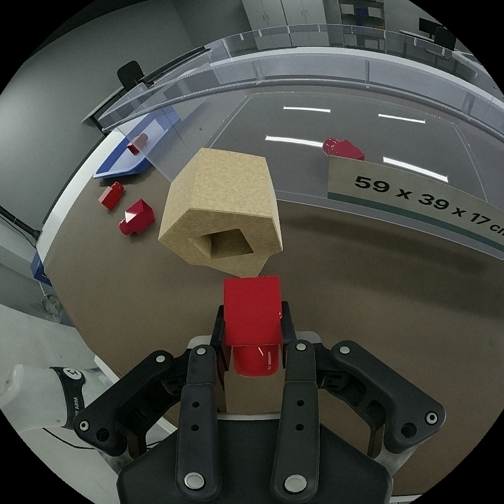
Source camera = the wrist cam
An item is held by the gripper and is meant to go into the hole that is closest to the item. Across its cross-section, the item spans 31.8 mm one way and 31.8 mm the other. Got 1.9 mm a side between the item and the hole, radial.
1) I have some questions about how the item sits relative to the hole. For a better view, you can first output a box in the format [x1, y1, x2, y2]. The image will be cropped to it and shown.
[120, 150, 350, 380]
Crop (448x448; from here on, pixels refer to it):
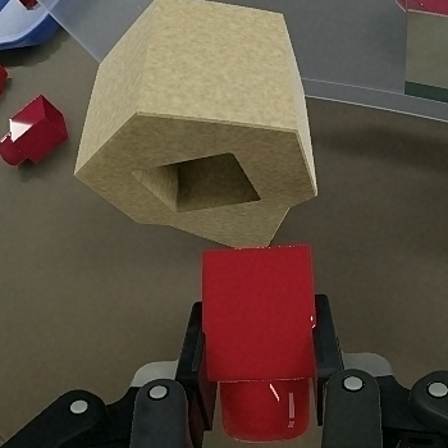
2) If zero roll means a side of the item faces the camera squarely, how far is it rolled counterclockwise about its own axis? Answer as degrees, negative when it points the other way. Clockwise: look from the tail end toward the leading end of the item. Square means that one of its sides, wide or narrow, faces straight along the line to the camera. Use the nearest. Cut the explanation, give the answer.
4
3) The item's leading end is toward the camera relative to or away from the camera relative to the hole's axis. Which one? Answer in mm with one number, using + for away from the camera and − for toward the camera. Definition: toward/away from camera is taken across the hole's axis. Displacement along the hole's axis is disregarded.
1.8
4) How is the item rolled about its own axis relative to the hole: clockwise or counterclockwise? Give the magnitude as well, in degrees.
10° clockwise
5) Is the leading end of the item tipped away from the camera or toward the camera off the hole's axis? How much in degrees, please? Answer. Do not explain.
1° toward
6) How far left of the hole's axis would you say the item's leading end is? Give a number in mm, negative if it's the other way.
-19.8
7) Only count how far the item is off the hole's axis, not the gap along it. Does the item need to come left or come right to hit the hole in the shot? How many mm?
Left, 19.8 mm
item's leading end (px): (259, 261)
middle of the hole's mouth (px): (199, 187)
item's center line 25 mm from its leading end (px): (262, 338)
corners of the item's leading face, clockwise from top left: (201, 250), (310, 243), (306, 270), (219, 275)
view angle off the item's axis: 75°
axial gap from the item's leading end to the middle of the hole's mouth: 26.7 mm
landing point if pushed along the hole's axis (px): (256, 188)
